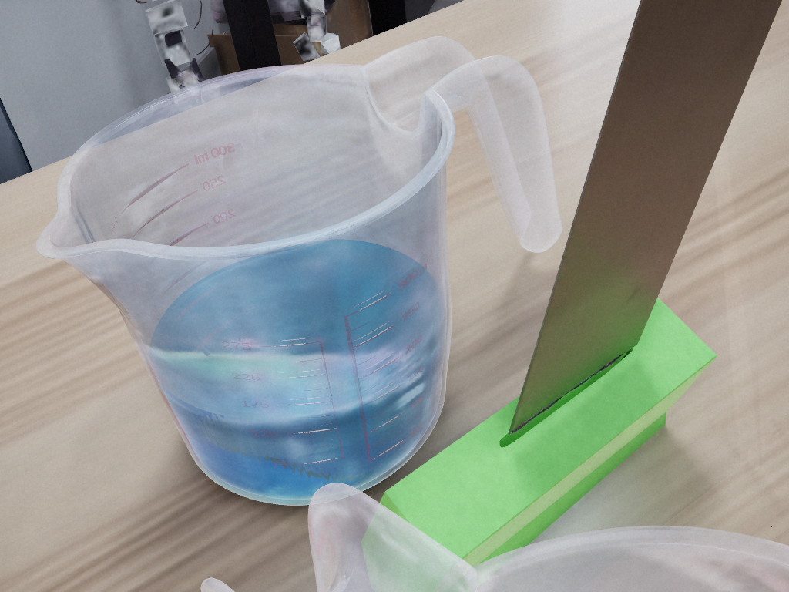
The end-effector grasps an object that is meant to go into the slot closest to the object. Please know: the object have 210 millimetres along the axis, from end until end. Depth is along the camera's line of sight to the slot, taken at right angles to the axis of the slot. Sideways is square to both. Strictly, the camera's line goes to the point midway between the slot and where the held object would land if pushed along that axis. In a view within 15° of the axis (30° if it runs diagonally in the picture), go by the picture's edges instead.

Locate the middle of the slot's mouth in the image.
[569, 394]
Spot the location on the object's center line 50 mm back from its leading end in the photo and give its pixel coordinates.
[640, 218]
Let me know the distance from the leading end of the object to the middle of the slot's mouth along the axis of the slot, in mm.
2.9 mm
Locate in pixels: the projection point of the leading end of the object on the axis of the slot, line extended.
[573, 388]
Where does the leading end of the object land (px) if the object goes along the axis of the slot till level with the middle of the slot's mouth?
[570, 394]
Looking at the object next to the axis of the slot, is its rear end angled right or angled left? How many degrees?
left, 10 degrees
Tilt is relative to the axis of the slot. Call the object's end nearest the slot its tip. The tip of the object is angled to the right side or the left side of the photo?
It is angled to the right side.
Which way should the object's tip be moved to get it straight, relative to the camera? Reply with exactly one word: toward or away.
away
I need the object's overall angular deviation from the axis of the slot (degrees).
12 degrees
